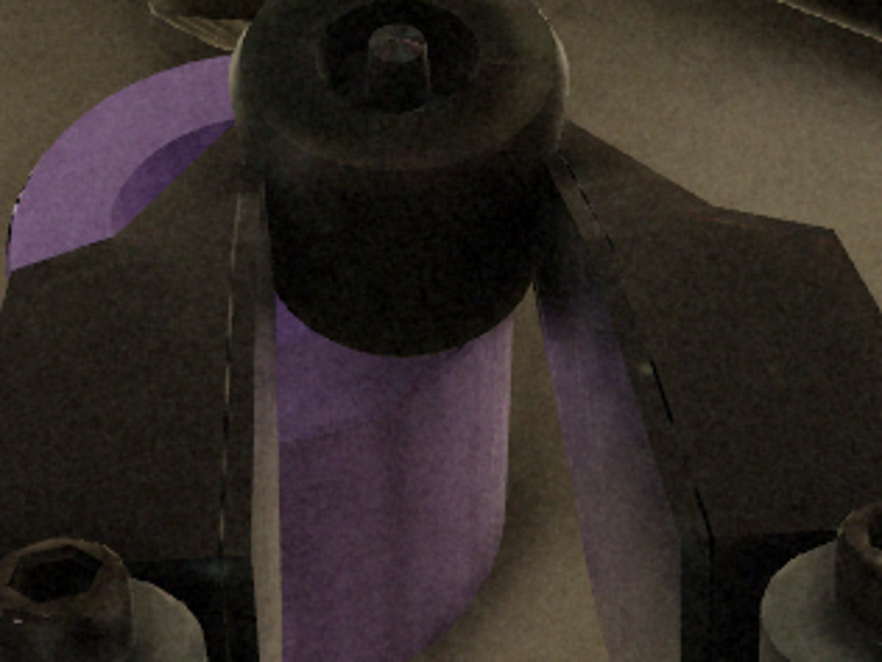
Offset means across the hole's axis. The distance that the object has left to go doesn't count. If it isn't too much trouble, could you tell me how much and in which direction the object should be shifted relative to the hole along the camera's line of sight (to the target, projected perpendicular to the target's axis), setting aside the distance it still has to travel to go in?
16 mm away from the camera
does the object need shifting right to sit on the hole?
no
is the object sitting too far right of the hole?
yes
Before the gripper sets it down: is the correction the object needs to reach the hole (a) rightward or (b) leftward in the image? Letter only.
b
